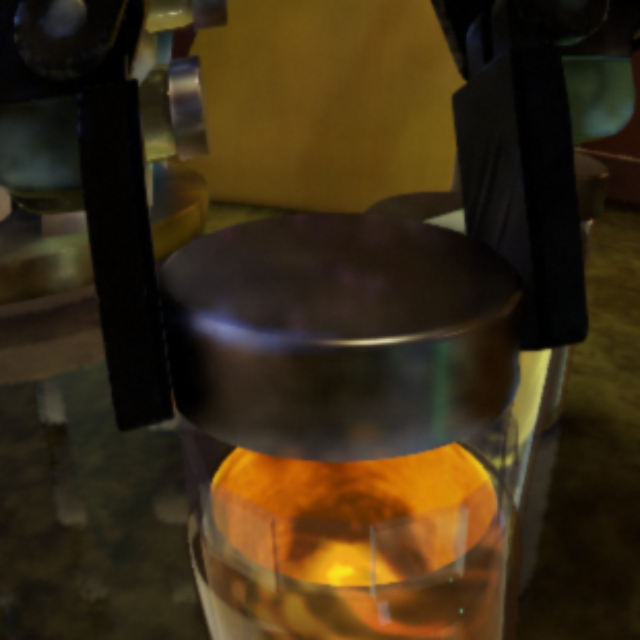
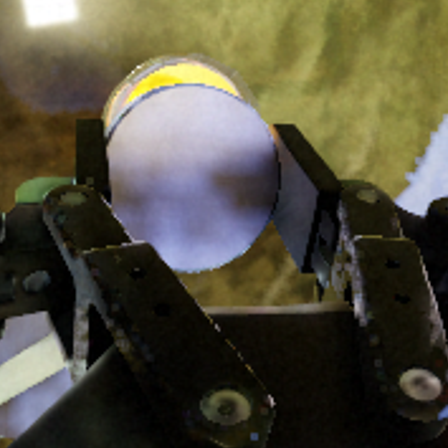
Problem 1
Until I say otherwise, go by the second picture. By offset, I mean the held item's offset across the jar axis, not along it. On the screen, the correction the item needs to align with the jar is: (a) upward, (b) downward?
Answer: (a) upward
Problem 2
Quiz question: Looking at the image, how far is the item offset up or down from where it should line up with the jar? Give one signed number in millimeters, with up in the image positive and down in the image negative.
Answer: -11.4 mm
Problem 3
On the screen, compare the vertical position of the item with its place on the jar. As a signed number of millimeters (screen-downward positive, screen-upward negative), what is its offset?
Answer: +11.4 mm
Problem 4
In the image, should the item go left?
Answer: No
